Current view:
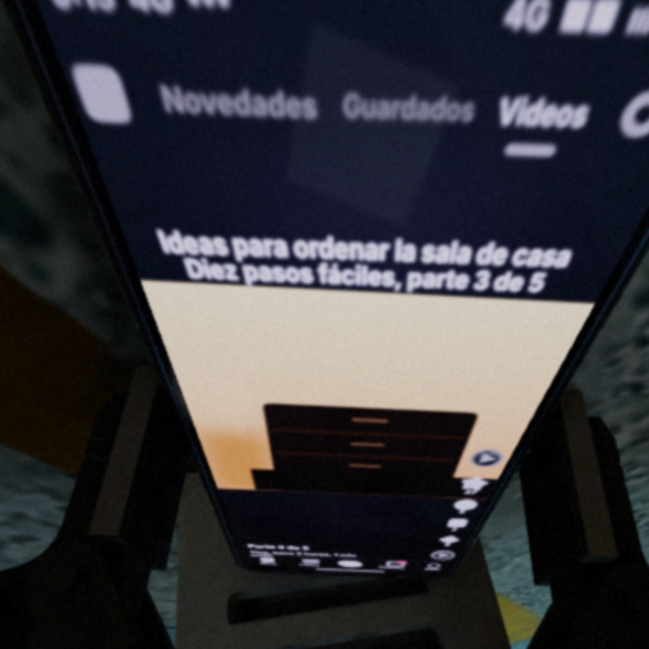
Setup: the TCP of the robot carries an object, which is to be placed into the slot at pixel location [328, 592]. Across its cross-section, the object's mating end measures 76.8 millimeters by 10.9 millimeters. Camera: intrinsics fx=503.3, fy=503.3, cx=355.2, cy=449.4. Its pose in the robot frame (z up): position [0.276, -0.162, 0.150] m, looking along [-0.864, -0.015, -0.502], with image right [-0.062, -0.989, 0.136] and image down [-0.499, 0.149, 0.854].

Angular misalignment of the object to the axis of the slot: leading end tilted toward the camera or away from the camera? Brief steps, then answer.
If it were straight, the object would be seen about 18° from end-on
It's seen about 21° from end-on
Its rear end leans 21 - 18 = 3° away from the camera, so its leading end points toward the camera
Answer: Toward
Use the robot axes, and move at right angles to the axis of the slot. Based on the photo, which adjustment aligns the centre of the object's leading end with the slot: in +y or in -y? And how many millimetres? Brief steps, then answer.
Move right ≈ -9.1 mm, along [-0.01, -0.99, -0.17]
Move away from the camera ≈ -3.9 mm, along [0.00, 0.17, -0.99]
y: -9.1 × -0.99 + -3.9 × 0.17 = 8.3 mm
Answer: 8.3 mm +y
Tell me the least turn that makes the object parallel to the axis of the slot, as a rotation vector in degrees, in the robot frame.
[0, -3, 6]
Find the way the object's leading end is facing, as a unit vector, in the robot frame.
[-0.99, 0.12, 0.05]
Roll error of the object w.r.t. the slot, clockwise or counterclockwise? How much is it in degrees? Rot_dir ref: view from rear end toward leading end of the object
10° clockwise
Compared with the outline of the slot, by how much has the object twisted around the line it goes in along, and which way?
Clockwise, 10°.
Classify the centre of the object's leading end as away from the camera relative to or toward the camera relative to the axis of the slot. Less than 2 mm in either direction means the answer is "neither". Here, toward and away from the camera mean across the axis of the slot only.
Away
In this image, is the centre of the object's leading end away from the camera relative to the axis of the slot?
Yes
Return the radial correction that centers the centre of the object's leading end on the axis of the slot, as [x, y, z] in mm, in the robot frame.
[0.1, 8.3, 5.4]
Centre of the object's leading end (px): (346, 563)
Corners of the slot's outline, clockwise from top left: (226, 593), (426, 561), (432, 591), (227, 625)
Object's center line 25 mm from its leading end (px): (348, 535)
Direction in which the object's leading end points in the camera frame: [-0.05, 0.56, 0.83]
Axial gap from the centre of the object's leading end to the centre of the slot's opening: 14.6 mm
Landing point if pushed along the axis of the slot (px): (348, 575)
